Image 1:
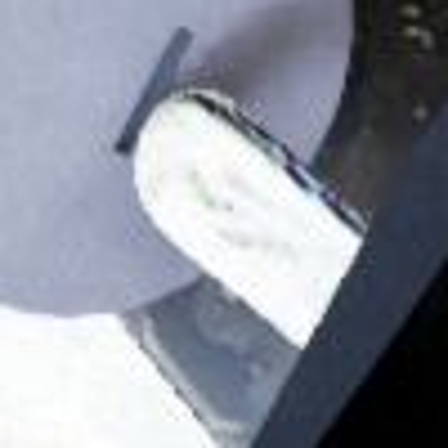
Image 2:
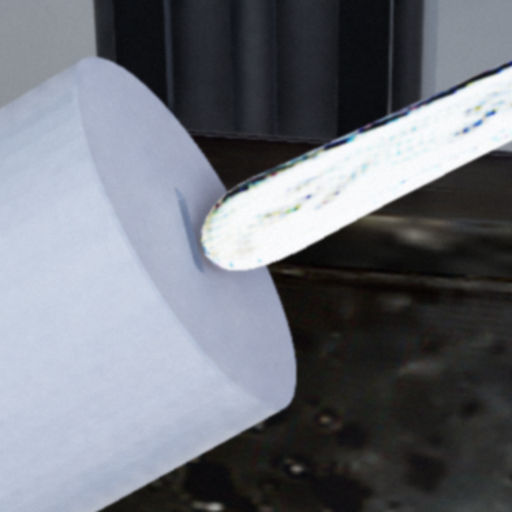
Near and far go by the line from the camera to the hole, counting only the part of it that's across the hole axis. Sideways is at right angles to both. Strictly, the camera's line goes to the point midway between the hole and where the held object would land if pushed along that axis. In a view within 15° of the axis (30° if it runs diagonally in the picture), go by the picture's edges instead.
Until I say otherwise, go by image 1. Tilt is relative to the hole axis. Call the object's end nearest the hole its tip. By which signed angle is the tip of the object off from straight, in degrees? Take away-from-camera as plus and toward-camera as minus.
-5°
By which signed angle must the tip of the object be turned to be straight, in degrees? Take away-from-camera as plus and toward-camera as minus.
+5°
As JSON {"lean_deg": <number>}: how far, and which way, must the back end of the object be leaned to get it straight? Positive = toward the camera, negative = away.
{"lean_deg": 5}
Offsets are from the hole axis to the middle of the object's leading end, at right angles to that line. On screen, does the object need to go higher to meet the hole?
Yes
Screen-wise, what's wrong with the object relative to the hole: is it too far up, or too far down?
It's too far down on the screen.
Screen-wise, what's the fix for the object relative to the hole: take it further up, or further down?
Take it further up on the screen.
